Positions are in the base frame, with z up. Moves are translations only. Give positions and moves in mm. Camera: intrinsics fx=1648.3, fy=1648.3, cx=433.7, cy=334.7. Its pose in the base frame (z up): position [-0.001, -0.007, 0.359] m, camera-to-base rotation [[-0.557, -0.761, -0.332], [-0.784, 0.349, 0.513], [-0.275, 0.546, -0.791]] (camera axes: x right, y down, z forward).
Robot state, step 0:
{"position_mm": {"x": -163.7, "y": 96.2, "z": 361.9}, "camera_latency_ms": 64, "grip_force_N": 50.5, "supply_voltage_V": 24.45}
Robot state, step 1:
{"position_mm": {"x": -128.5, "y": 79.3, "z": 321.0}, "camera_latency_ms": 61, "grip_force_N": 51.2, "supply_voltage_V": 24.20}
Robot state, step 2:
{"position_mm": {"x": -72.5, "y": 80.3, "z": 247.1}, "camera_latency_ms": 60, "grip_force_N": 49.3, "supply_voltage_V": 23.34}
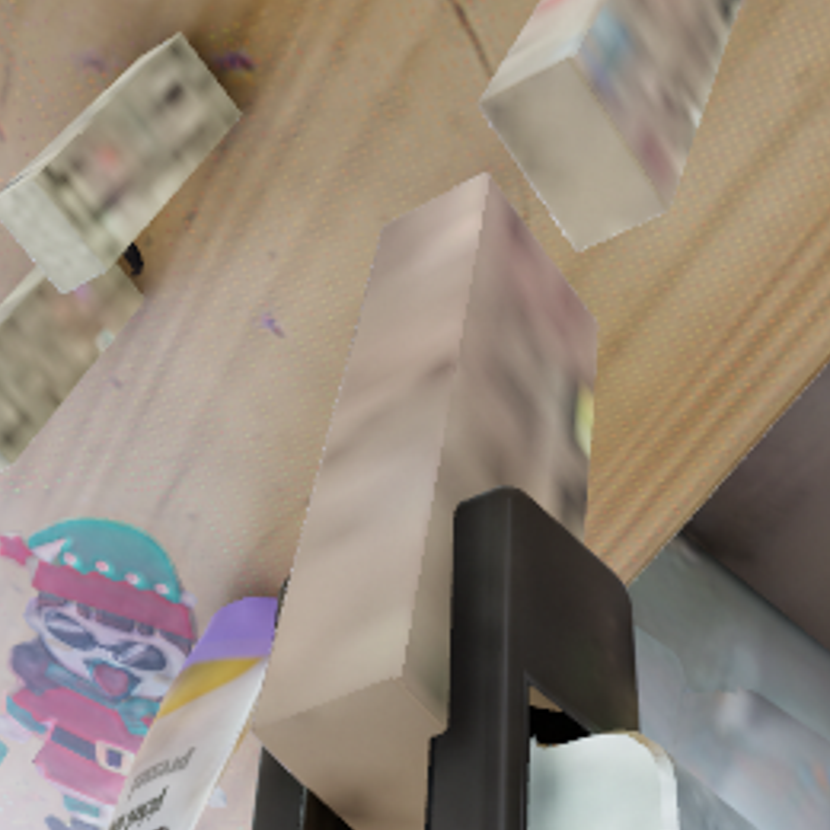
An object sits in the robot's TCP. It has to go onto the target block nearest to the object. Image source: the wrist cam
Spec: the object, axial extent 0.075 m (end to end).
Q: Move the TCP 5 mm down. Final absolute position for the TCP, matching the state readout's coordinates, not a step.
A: {"x": -72.5, "y": 80.3, "z": 242.1}
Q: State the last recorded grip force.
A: 49.3 N
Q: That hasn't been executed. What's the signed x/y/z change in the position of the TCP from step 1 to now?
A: {"x": 56.0, "y": 1.0, "z": -73.9}
